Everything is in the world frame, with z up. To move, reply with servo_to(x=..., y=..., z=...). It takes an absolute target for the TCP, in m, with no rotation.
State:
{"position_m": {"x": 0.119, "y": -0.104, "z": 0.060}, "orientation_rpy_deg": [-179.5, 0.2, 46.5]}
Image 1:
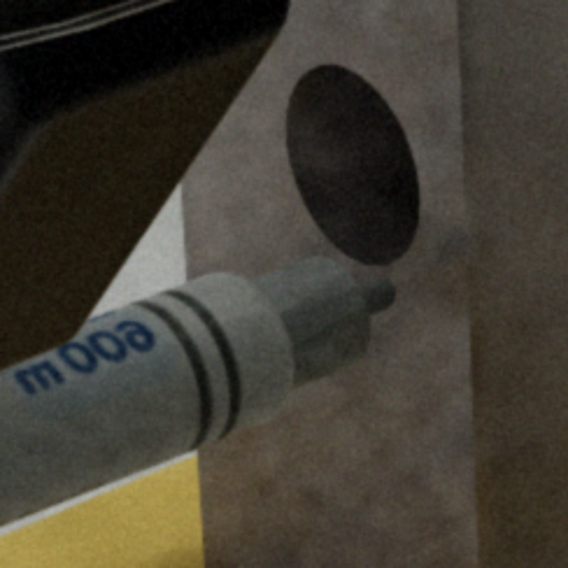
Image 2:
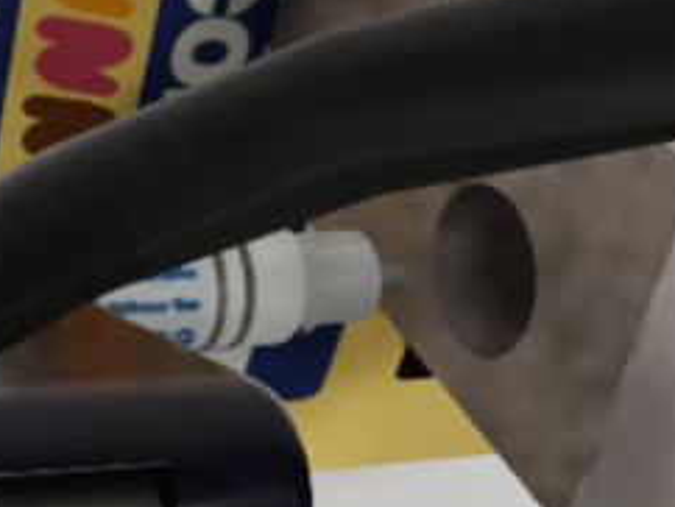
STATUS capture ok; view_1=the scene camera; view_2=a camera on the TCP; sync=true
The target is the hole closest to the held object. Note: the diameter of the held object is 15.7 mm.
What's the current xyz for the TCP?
{"x": 0.119, "y": -0.104, "z": 0.060}

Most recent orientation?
[-179.5, 0.2, 46.5]
